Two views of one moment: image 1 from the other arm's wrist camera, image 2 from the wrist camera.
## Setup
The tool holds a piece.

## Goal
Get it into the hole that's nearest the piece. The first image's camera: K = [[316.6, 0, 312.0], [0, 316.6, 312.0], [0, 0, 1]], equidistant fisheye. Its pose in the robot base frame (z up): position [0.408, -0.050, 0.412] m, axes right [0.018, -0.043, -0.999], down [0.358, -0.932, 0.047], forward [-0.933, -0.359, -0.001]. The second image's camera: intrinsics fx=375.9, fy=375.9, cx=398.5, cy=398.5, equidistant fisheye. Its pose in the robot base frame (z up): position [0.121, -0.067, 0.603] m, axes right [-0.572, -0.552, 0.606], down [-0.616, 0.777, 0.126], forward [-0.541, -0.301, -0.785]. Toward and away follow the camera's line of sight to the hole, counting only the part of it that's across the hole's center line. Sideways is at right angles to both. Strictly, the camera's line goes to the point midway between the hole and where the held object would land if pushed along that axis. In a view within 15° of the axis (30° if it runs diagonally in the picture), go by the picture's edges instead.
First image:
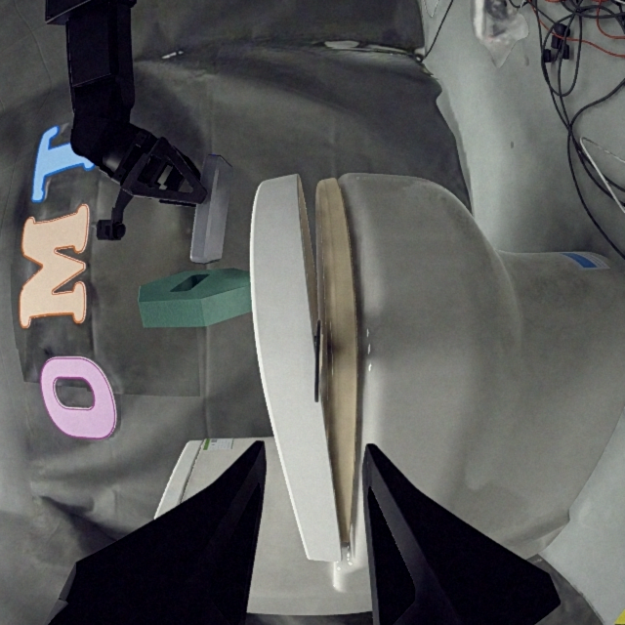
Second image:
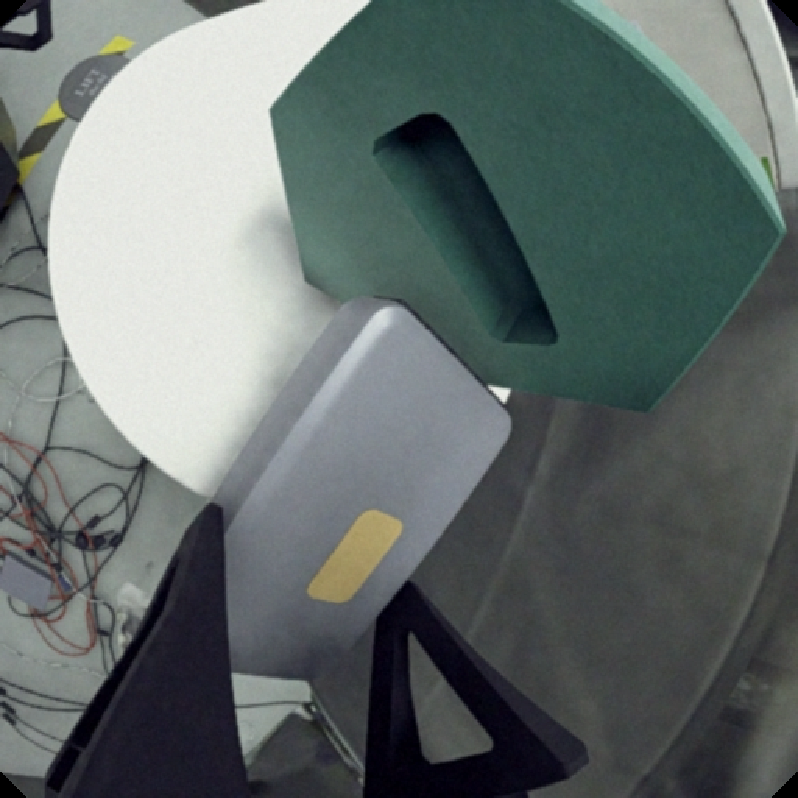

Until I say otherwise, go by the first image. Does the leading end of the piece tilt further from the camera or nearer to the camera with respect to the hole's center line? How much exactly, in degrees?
4° nearer
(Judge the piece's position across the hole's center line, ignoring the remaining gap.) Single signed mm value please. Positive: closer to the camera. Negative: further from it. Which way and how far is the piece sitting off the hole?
-16.7
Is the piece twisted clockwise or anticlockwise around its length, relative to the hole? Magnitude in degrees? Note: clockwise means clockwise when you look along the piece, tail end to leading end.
1° anticlockwise
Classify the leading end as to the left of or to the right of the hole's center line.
right
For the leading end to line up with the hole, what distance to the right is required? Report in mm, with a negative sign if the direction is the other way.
-20.6
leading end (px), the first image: (206, 262)
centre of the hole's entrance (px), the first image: (190, 282)
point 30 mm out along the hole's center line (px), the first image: (187, 255)
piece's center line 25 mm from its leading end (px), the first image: (208, 240)
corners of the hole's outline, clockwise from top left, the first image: (167, 292), (192, 275), (211, 273), (189, 290)
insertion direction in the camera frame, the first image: [0.04, 0.93, 0.36]
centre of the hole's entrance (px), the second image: (474, 247)
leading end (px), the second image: (450, 357)
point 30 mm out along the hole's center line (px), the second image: (407, 333)
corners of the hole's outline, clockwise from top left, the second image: (364, 146), (438, 104), (563, 347), (492, 341)
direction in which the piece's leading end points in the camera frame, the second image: [0.57, -0.82, 0.07]
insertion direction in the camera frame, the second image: [0.55, -0.78, 0.30]
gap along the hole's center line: 16.4 mm
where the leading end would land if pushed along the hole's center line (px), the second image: (477, 316)
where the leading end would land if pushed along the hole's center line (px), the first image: (208, 276)
